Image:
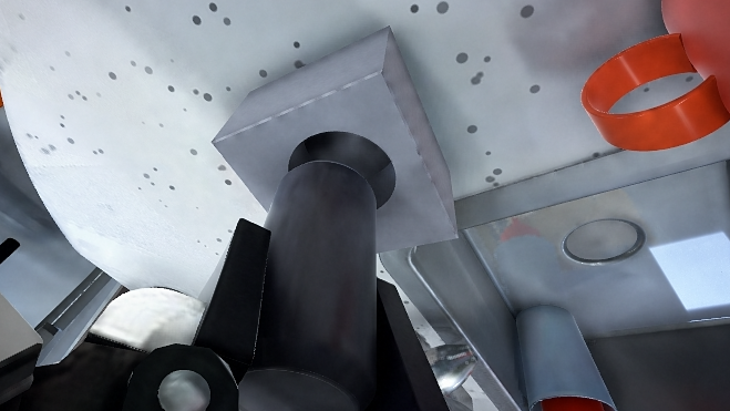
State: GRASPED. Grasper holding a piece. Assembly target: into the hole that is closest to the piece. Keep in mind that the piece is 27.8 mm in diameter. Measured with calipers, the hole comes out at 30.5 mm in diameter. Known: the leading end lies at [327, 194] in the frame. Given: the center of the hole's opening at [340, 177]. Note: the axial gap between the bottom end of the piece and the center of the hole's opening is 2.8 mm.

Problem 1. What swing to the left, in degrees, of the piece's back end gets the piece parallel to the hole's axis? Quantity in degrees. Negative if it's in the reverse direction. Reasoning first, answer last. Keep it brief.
Leading end at [327, 194]
50 mm back along its center line: [294, 375]
If it were straight, that would be at [276, 379]
The difference has a component of 16.6 px to the right
At about 5.7 px/mm, that's 16.6 / 5.7 = 2.9 mm
Its back end leans asin(2.9 / 50) = 3° that way, so its leading end points to the left
Answer: +3
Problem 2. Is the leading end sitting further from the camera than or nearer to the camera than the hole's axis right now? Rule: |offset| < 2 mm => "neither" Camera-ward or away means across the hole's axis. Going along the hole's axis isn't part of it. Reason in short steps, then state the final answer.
Leading end at [327, 194], hole at [340, 177]
Gap along the axis ≈ 2.8 mm
Pushed straight in, it lands at [328, 188]
Its miss has a component of 13.4 px further from the camera
Scale that way ≈ 2.63 px/mm
Offset = 13.4 / 2.63 = 5.1 mm
Answer: Further
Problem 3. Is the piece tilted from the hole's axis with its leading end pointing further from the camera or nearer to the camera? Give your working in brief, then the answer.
Leading end at [327, 194]
50 mm back along its center line: [294, 375]
If it were straight, that would be at [276, 379]
The difference has a component of 8.2 px nearer to the camera
At about 2.25 px/mm, that's 8.2 / 2.25 = 3.6 mm
Its back end leans asin(3.6 / 50) = 4° that way, so its leading end points further from the camera
Answer: Further
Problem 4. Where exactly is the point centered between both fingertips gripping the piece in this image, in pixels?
[303, 278]
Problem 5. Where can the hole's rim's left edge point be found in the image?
[288, 164]
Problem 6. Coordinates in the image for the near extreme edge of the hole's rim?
[352, 133]
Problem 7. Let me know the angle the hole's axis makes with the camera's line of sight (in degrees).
40°
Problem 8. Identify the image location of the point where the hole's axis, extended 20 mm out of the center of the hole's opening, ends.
[328, 230]
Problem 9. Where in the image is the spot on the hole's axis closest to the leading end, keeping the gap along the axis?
[339, 183]
